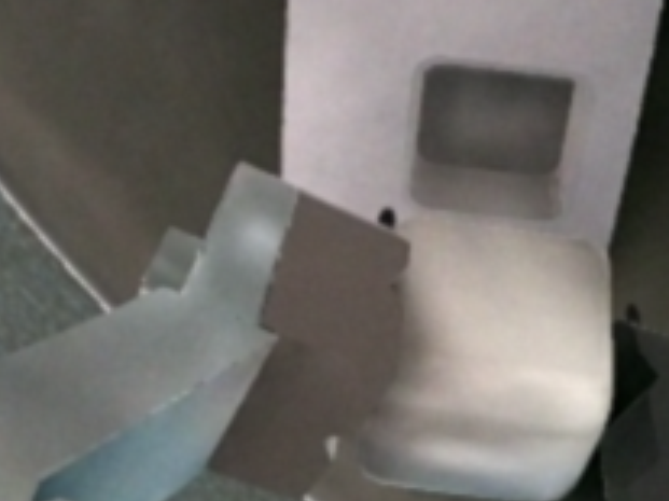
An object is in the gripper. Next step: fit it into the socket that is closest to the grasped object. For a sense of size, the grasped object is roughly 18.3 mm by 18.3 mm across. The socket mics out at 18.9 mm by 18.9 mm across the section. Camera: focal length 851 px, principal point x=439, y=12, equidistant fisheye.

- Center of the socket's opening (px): x=495, y=146
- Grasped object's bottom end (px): x=491, y=278
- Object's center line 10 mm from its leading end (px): x=480, y=373
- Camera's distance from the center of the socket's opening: 9.8 cm
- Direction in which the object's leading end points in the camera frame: [0.12, -0.55, 0.82]
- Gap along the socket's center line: 25 mm
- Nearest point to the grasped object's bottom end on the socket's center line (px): x=495, y=280
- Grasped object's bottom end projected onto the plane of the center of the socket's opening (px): x=492, y=143

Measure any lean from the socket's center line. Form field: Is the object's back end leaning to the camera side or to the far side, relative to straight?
The back end leans 15° to the far side.

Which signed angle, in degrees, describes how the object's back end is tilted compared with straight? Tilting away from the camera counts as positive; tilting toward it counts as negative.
+15°

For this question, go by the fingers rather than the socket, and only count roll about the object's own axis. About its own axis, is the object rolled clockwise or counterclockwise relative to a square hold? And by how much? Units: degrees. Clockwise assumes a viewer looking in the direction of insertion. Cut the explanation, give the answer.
Counterclockwise, 21°

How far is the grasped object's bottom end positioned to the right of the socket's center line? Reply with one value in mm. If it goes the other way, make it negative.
0

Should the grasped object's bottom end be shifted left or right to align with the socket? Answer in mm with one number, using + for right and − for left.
0

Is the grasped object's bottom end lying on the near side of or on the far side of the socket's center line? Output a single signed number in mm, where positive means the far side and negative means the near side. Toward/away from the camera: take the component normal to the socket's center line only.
0

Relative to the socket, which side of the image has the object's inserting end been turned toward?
Right

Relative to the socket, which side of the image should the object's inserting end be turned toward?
Left

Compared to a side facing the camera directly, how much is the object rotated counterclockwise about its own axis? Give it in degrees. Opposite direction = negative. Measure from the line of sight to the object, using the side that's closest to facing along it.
-3
